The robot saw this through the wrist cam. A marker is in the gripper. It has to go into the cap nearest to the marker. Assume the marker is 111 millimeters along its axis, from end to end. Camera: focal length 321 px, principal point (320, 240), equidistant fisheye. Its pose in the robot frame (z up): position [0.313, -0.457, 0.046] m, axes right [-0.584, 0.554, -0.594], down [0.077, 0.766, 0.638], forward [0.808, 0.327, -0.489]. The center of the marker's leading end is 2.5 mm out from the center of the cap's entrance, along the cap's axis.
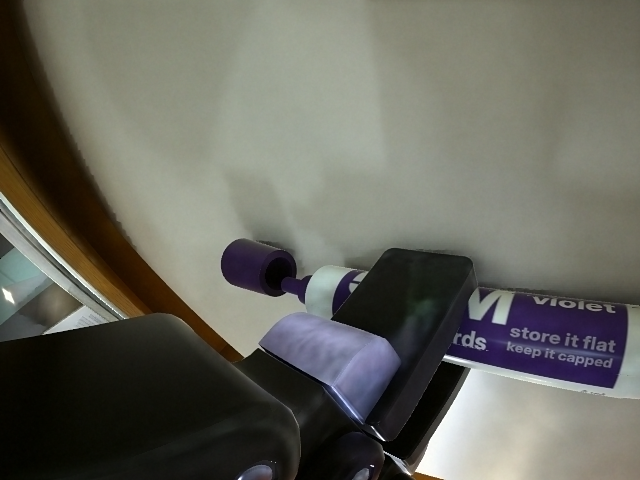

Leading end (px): (283, 283)
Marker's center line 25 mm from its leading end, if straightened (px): (340, 301)
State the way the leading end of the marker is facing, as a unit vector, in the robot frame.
[0.97, -0.22, 0.04]
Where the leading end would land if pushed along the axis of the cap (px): (278, 281)
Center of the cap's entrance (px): (279, 273)
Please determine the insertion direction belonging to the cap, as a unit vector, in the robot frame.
[0.97, -0.24, 0.01]
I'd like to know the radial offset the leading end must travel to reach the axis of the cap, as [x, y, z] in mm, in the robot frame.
[-0.4, -1.9, -1.8]
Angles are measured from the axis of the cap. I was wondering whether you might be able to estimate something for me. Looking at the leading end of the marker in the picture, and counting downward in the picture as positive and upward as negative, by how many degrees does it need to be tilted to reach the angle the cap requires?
-2°
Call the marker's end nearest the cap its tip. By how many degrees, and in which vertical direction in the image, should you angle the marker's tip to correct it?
2° up
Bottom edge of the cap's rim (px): (274, 290)
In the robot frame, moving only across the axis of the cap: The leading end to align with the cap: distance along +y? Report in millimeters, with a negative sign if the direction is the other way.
-2
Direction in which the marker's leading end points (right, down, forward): [-0.72, -0.07, 0.69]
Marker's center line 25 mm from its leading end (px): (341, 298)
